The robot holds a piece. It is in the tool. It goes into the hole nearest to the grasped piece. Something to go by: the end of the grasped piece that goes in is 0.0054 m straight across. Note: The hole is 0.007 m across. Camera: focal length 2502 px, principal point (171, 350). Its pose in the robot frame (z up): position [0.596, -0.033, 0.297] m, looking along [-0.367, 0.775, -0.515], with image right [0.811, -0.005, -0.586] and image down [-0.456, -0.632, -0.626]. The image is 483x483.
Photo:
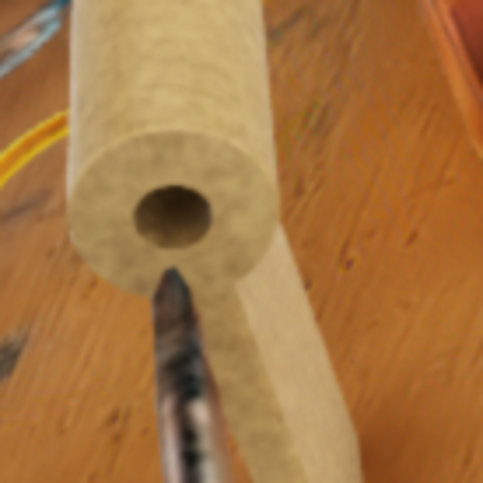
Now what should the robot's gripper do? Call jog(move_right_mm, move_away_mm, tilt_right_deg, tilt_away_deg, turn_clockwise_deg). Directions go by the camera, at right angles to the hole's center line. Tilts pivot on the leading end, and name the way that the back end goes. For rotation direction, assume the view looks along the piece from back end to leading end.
jog(0.3, 0.0, -4, -2, 0)

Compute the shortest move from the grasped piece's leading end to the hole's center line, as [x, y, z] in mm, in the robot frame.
[0.2, 0.0, -0.2]

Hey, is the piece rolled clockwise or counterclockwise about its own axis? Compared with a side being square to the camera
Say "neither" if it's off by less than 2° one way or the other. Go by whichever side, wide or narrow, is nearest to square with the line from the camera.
Counterclockwise

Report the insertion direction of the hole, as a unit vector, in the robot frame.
[-0.02, 1.00, 0.00]
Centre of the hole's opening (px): (173, 217)
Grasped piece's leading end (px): (171, 270)
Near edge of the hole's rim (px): (172, 185)
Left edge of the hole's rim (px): (133, 218)
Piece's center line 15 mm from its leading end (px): (186, 384)
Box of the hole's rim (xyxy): [133, 185, 212, 249]
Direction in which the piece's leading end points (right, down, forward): [-0.08, -0.64, 0.76]
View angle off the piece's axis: 39°
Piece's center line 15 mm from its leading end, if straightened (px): (174, 381)
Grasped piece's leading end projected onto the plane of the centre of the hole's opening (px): (170, 217)
